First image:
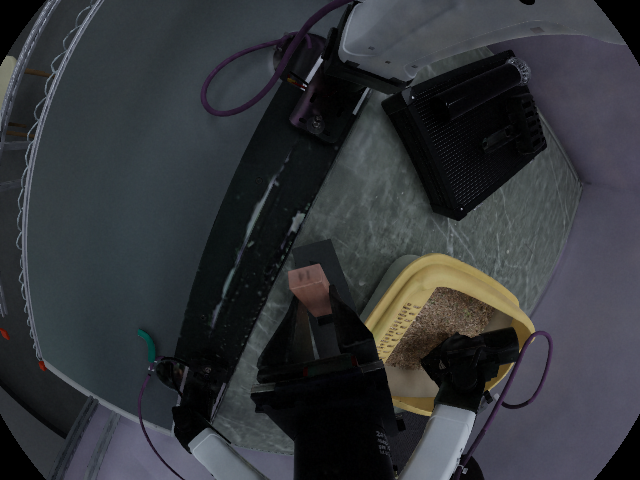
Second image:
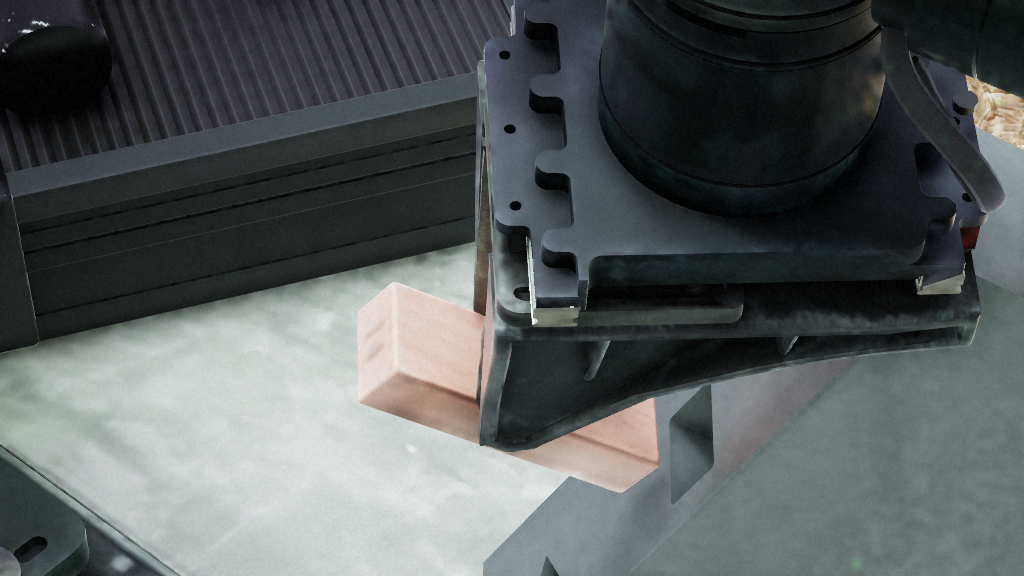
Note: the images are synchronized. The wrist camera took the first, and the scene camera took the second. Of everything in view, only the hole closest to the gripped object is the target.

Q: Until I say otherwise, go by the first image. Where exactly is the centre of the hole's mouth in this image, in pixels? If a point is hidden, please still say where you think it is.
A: [329, 315]
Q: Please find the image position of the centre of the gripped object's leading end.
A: [325, 307]
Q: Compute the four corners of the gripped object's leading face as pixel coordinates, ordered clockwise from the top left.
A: [312, 303], [336, 297], [339, 312], [314, 317]
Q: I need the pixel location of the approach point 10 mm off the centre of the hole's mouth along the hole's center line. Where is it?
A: [328, 311]
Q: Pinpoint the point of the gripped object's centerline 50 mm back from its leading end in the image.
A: [313, 289]
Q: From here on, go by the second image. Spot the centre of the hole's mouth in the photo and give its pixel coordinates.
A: [691, 442]
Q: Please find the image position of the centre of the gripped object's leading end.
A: [638, 435]
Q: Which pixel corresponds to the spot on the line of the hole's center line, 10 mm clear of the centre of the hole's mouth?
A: [656, 427]
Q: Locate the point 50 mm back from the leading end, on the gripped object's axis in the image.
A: [466, 374]
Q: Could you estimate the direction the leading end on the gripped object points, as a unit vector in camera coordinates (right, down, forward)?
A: [0.81, 0.31, 0.50]
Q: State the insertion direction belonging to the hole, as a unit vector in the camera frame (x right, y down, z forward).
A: [0.85, 0.38, 0.37]
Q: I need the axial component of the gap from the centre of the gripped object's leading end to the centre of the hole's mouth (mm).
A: 13.1 mm
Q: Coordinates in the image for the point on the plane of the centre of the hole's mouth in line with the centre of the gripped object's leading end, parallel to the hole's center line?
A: [683, 455]
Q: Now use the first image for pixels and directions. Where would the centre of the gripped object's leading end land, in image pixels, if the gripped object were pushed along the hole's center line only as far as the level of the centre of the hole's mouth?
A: [326, 312]
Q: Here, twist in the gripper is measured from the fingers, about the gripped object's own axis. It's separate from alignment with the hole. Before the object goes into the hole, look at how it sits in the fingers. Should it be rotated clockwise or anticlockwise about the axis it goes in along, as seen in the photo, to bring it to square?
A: It should be rotated anticlockwise.
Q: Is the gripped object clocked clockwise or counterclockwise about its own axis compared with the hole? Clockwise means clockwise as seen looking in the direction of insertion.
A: Clockwise
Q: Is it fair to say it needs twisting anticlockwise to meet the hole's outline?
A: Yes
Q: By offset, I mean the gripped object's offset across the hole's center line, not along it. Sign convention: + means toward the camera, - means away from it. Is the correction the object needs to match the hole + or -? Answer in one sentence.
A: The correction is +.
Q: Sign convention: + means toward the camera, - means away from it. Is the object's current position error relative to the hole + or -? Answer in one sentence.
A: The error is -.
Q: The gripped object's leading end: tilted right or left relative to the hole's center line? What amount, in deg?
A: Right, 8°
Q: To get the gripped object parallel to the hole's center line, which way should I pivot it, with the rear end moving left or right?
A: Right
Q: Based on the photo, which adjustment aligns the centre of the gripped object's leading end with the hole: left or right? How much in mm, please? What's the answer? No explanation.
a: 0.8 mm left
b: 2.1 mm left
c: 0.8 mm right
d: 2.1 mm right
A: d
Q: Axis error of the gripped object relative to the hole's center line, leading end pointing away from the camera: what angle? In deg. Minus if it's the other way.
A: 4
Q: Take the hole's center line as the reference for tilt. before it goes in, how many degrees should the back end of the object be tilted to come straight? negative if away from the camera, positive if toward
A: -4°
